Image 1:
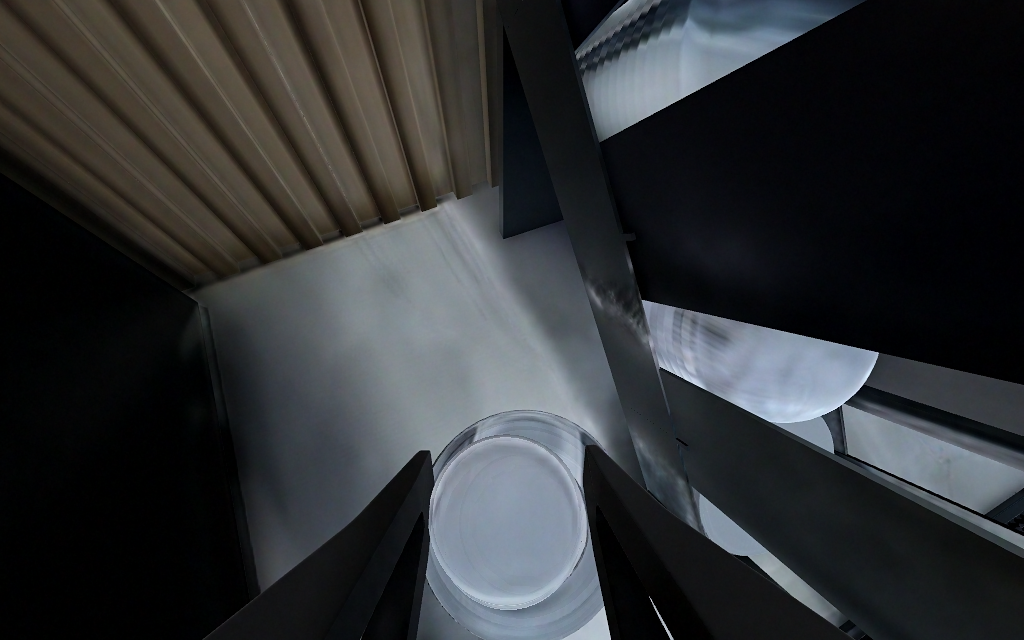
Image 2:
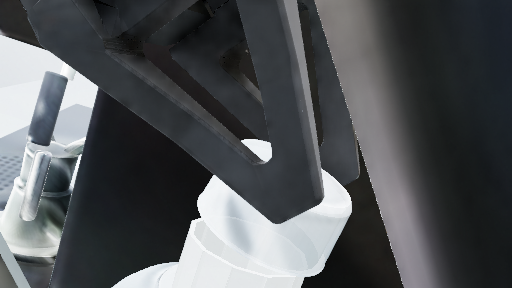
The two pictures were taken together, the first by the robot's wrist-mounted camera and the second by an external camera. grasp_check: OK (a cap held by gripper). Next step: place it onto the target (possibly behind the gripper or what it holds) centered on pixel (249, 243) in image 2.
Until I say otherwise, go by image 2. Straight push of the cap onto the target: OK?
No. Tilt the cap's back end 9° left and 3° away from the camera, pivoting on its leading end. Move the cap 2.3 mm left and 5.0 mm towards the camera. Then push it straight on.

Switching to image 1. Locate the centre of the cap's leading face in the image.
(509,520)

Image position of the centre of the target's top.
(527,522)

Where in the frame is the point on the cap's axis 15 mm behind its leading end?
(509,512)

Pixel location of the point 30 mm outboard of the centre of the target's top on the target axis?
(533,528)

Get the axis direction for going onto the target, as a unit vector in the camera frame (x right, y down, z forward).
[-0.02, 0.41, 0.91]

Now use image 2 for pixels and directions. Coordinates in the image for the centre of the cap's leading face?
(262,229)

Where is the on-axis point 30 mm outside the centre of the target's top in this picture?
(282,148)

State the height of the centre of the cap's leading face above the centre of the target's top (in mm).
3.7

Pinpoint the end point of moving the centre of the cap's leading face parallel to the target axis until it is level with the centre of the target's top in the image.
(258,240)

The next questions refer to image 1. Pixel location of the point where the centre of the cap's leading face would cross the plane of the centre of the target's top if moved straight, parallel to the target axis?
(508,519)

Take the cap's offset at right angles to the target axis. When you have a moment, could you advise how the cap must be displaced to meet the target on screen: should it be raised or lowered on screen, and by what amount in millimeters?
Lowered, 0.6 mm

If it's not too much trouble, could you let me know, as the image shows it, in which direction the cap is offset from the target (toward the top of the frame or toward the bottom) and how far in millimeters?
Toward the top of the frame, 0.6 mm
